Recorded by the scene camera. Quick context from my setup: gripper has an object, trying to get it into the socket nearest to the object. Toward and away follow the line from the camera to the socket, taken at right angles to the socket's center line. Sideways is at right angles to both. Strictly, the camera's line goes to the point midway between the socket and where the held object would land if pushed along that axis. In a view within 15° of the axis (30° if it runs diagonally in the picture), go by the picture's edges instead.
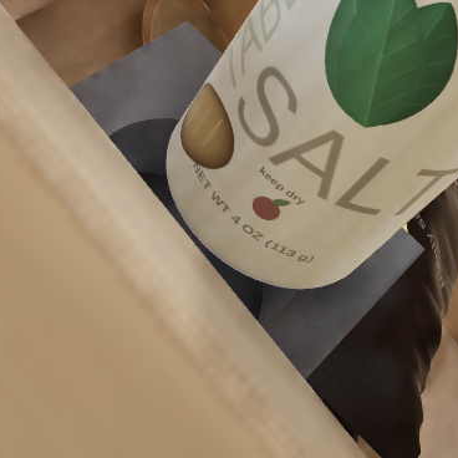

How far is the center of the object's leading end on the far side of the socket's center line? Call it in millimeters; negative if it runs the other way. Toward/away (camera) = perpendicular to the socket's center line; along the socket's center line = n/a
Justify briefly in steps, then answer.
Leading end at [264, 195], socket at [199, 215]
Gap along the axis ≈ 9.2 mm
Pushed straight in, it lands at [241, 222]
Its miss has a component of 21.2 px away from the camera
Scale that way ≈ 3.93 px/mm
Offset = 21.2 / 3.93 = 5.4 mm
So: 5.4
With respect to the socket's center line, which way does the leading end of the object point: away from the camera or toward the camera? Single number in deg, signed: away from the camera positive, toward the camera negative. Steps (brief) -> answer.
If it were straight, the object would be seen about 46° from end-on
It's seen about 47° from end-on
Its rear end leans 47 - 46 = 1° away from the camera, so its leading end points toward the camera
So: -1
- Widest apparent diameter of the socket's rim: 245 px
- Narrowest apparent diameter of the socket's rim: 181 px
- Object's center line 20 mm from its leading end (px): [324, 126]
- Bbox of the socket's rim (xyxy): [83, 118, 307, 325]
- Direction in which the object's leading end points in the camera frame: [-0.33, 0.52, 0.79]
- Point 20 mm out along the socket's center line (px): [249, 151]
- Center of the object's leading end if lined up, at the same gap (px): [221, 187]
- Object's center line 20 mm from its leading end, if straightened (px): [323, 127]
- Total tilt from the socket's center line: 1 degree
